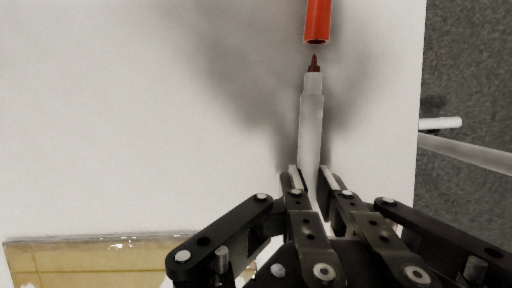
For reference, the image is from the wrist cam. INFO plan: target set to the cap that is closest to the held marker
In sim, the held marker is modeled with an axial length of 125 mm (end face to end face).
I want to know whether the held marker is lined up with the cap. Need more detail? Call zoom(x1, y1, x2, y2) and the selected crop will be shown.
zoom(260, 10, 360, 110)
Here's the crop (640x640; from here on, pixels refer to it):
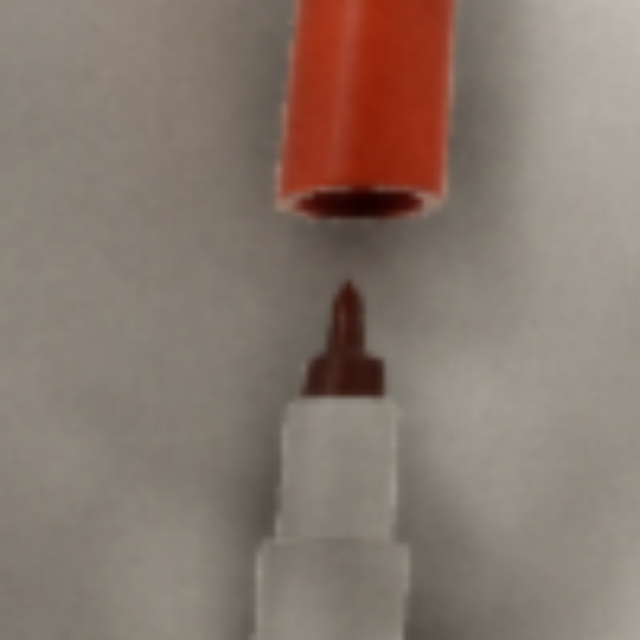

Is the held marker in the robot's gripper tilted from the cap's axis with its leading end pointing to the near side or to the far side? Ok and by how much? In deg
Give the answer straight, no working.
Far side, 1°

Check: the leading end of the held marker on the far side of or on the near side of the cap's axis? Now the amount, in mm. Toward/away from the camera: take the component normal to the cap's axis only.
Can't tell exactly from this view: somewhere between 9.0 mm to the near side and 3.0 mm to the far side. A closer look or another angle would help.

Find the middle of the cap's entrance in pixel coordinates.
(358, 204)

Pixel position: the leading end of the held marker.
(349, 278)

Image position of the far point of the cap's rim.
(357, 217)

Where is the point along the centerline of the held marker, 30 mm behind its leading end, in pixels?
(331, 582)

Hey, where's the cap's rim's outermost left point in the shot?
(296, 205)

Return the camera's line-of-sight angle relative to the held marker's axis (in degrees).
79°

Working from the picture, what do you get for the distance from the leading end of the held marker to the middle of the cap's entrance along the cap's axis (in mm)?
7.0 mm

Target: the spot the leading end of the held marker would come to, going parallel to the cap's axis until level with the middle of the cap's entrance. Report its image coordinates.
(355, 204)

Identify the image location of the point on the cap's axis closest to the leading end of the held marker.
(352, 279)
